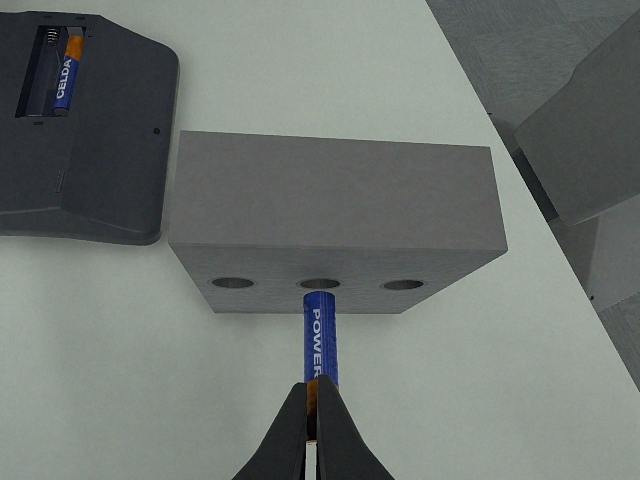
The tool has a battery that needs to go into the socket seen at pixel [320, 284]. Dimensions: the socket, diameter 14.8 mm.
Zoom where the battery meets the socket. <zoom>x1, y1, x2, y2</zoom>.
<zoom>190, 190, 390, 390</zoom>
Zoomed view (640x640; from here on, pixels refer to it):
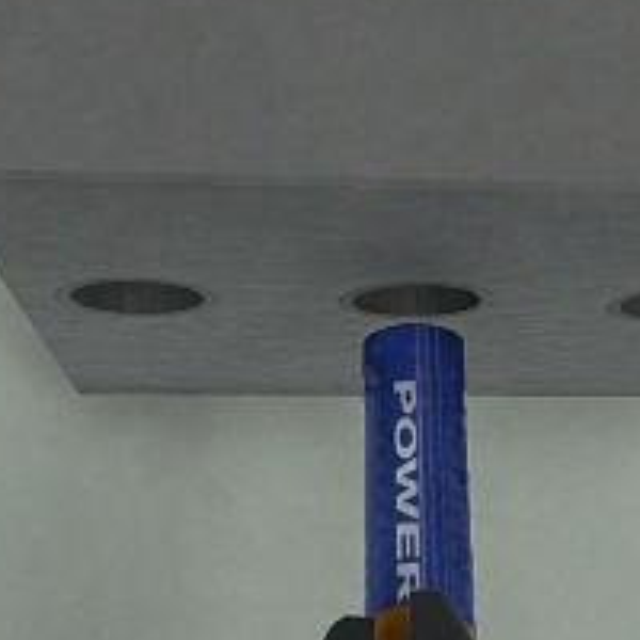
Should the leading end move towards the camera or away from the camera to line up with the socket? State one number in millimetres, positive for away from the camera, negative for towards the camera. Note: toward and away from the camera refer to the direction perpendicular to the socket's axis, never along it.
14.7
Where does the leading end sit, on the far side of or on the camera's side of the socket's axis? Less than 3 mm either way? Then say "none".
Camera's side
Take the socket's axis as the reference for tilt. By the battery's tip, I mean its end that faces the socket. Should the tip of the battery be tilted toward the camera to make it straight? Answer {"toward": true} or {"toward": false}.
{"toward": true}
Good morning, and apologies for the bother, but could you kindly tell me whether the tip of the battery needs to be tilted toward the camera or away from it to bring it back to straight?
Toward
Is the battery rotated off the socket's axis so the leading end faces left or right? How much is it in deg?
Left, 0.5 degrees
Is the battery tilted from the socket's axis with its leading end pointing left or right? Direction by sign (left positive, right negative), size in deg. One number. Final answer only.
0.5
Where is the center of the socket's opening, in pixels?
(417, 301)
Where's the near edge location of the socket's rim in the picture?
(416, 285)
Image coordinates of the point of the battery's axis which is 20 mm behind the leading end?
(417, 534)
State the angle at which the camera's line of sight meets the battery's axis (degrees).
66.6 degrees
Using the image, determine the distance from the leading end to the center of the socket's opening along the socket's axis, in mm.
7.3 mm
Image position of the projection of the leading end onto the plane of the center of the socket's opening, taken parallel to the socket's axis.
(411, 267)
